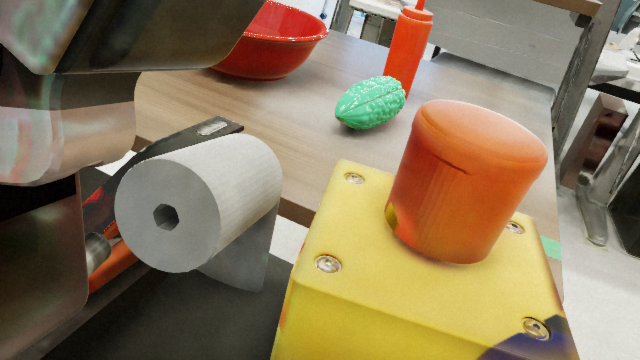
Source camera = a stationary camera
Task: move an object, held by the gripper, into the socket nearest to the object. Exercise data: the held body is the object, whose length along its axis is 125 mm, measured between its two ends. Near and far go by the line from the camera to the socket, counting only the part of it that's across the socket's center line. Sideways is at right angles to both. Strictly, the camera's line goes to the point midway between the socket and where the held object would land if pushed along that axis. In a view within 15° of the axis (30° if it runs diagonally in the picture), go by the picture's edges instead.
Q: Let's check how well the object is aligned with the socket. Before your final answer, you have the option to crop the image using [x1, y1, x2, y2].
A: [80, 140, 270, 330]
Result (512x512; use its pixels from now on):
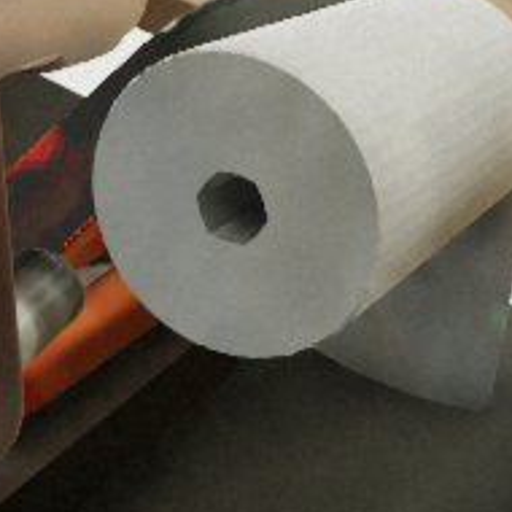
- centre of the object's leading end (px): (51, 280)
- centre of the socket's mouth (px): (232, 208)
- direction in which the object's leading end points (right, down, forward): [0.23, -0.45, 0.86]
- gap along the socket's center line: 30.0 mm
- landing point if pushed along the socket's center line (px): (258, 175)
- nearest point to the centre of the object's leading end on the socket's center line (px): (20, 321)
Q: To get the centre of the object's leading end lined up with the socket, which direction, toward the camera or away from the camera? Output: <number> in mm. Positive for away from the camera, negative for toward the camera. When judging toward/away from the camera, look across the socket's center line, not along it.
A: 4.6
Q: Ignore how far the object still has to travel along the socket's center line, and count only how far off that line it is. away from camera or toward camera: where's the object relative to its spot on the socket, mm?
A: toward camera, 4.6 mm
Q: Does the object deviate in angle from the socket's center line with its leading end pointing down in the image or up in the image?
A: up
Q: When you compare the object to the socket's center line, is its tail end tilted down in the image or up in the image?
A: down
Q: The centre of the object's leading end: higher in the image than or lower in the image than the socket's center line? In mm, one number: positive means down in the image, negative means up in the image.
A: -1.7
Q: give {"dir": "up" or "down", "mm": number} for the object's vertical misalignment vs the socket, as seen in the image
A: {"dir": "up", "mm": 1.7}
